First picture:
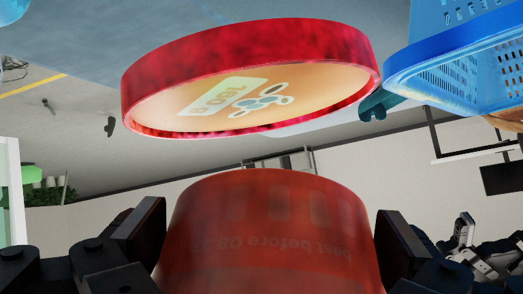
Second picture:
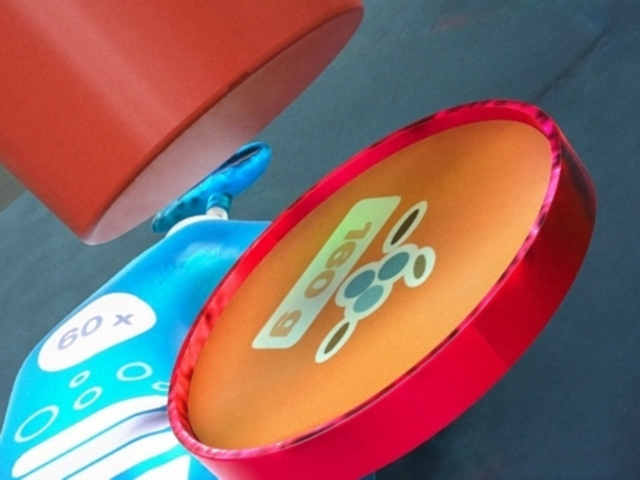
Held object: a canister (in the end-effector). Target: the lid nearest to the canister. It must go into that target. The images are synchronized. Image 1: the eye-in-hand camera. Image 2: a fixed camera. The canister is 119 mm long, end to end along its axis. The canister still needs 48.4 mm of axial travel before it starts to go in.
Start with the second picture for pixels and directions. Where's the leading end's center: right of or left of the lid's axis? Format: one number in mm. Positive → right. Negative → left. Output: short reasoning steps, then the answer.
Leading end at (228, 128), lid at (357, 271)
Gap along the axis ≈ 48.4 mm
Pushed straight in, it lands at (355, 274)
Its miss has a component of 3.1 px left
Scale that way ≈ 4.25 px/mm
Offset = 3.1 / 4.25 = 0.7 mm
Answer: -0.7
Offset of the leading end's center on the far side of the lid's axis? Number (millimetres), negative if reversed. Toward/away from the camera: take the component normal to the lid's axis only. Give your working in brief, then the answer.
The second picture: leading end at (228, 128), lid at (357, 271)
The first picture: leading end at (270, 215), lid at (253, 110)
Let g be the gap along the axis, d the offset away from the second picture's camera, and s the offset to the right in the second picture
s ≈ -0.7 mm
In the second picture it looks 43.8 mm out along the axis: 0.91 g + 0.42 d = 43.8
In the first picture it looks 47.2 mm out along the axis: 0.97 g - 0.22 d - 0.1 s = 47.2
Solving: g = 48.4 mm, d = -0.7 mm
Answer: -0.7
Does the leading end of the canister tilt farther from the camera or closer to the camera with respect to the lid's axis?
Closer
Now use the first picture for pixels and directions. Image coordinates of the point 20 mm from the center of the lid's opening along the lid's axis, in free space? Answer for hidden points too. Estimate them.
(260, 152)
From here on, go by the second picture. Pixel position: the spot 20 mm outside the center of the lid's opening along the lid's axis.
(306, 212)
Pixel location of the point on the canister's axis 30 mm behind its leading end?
(143, 29)
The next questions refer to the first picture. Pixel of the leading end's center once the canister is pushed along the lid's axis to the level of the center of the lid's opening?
(252, 111)
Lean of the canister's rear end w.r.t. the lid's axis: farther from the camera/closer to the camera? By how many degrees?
Closer, 27°
